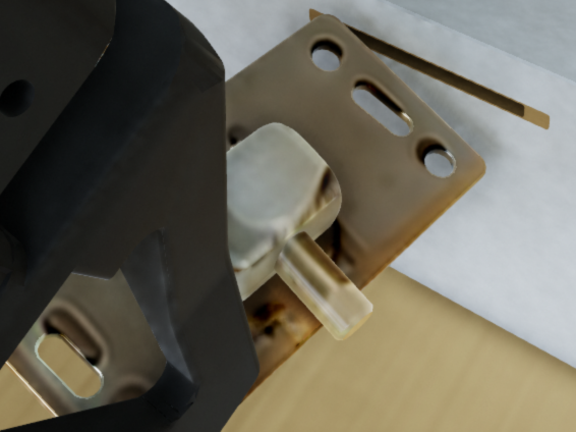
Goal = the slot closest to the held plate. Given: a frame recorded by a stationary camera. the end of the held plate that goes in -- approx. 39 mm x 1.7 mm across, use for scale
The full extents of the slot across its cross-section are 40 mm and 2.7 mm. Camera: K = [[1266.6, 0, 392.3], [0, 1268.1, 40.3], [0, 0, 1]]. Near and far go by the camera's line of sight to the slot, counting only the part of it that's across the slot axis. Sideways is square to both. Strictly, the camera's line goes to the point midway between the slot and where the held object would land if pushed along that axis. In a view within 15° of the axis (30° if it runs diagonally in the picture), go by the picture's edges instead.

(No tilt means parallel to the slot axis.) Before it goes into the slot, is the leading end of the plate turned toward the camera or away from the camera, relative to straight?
toward
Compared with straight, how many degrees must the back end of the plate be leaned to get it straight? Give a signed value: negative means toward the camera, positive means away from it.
-4°
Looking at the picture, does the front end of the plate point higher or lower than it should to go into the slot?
lower
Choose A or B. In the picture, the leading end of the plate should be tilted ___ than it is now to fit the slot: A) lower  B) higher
B
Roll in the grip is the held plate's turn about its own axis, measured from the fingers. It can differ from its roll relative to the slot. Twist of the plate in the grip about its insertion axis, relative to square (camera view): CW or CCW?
CW
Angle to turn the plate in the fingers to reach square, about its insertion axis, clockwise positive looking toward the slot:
-23°
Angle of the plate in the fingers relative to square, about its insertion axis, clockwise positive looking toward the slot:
+23°
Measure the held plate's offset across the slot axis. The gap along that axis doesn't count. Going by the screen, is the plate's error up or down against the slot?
The error is down on the screen.
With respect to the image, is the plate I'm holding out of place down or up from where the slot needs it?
down
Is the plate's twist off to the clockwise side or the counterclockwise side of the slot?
clockwise
